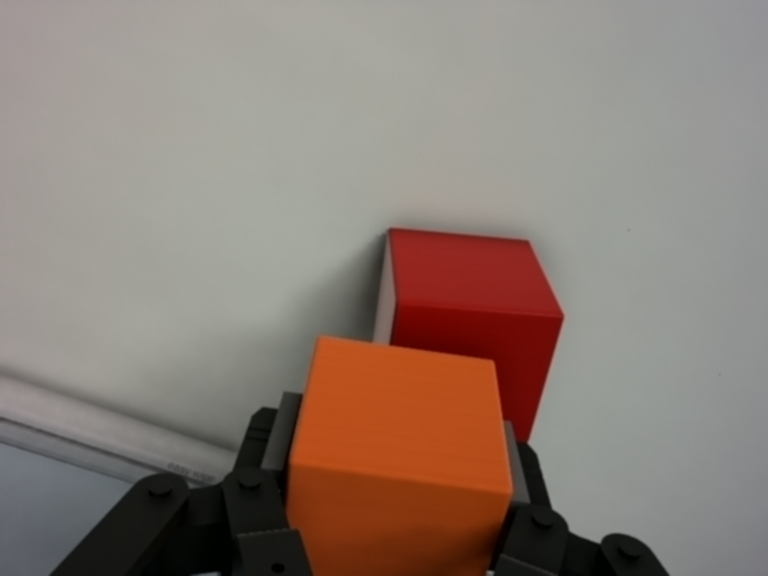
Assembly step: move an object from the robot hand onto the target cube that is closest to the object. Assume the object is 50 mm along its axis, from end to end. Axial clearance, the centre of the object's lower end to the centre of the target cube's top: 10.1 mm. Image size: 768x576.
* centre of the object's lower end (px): (393, 414)
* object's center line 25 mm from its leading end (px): (389, 476)
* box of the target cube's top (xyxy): [376, 301, 566, 444]
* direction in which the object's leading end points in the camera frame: [0.05, -0.50, 0.87]
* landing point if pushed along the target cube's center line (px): (391, 393)
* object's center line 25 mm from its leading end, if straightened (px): (397, 476)
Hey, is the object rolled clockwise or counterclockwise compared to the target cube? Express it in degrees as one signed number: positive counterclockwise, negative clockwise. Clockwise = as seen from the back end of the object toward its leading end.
-1
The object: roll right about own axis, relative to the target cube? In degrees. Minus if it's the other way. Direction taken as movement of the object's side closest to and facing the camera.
1
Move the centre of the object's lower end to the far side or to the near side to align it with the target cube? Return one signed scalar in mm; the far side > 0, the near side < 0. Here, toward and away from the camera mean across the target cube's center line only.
-1.7
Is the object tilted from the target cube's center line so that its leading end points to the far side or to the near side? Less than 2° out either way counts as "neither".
neither
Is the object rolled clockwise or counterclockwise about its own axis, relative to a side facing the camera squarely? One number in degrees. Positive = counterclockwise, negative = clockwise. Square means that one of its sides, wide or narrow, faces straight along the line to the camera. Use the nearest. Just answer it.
-6
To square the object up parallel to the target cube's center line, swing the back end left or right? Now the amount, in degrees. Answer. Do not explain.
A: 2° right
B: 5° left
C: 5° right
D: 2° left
C
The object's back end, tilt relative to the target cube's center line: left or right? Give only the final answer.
left
